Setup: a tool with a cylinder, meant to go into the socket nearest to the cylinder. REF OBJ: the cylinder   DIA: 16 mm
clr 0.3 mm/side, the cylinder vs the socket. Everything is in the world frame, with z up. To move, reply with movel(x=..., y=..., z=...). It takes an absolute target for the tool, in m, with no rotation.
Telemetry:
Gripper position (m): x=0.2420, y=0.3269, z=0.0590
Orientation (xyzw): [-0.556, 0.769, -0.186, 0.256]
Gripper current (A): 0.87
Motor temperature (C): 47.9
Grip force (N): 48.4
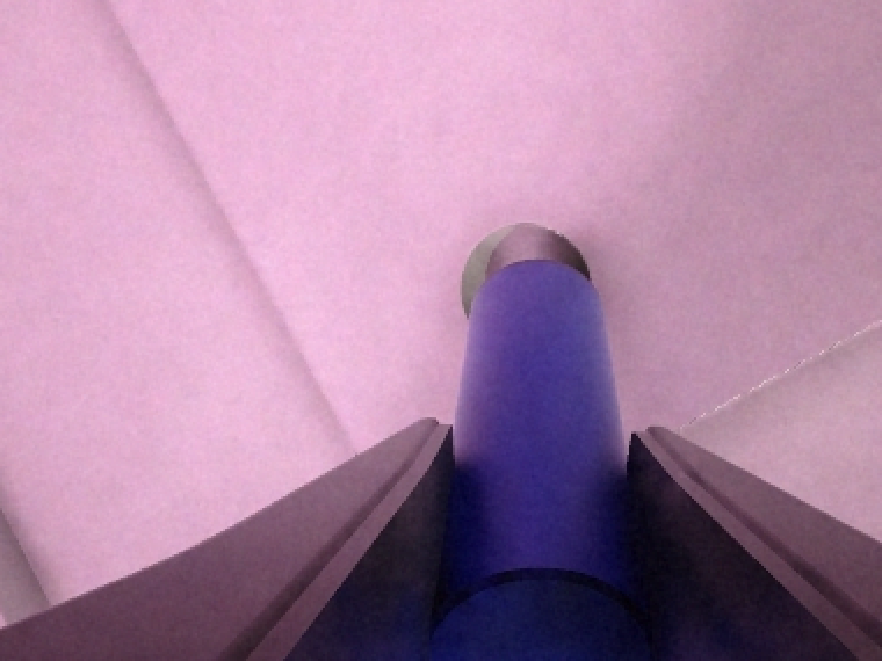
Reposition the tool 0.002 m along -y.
movel(x=0.2420, y=0.3249, z=0.0590)
